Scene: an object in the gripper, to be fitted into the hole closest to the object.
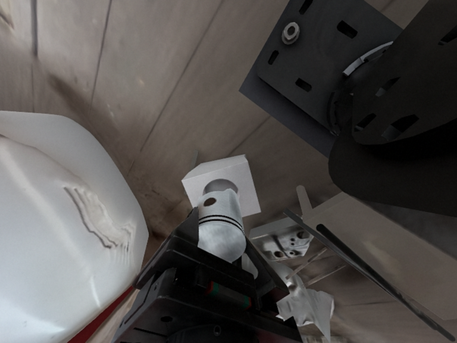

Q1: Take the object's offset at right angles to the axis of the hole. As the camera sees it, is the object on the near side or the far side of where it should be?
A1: the near side
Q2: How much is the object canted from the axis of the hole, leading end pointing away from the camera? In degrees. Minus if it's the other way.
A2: -8
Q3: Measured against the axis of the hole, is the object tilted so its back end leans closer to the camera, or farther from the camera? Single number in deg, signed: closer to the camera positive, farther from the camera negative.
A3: -8
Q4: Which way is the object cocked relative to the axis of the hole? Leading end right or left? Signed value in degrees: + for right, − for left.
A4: -1
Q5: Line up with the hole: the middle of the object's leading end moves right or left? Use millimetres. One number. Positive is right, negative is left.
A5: +3
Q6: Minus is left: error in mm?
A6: -3 mm
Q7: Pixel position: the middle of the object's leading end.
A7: x=218, y=203
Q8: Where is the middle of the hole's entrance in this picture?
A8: x=221, y=196
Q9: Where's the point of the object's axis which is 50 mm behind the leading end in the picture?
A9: x=217, y=228
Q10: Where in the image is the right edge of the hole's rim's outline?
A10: x=239, y=197
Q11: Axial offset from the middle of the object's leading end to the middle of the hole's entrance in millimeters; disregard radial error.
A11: Hard to tell at this size: about 16 to 43 mm. A closer look would help.
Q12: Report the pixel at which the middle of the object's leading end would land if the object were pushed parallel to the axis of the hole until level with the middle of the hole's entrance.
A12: x=219, y=192
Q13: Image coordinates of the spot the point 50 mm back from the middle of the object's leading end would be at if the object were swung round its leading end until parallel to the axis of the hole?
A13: x=216, y=223
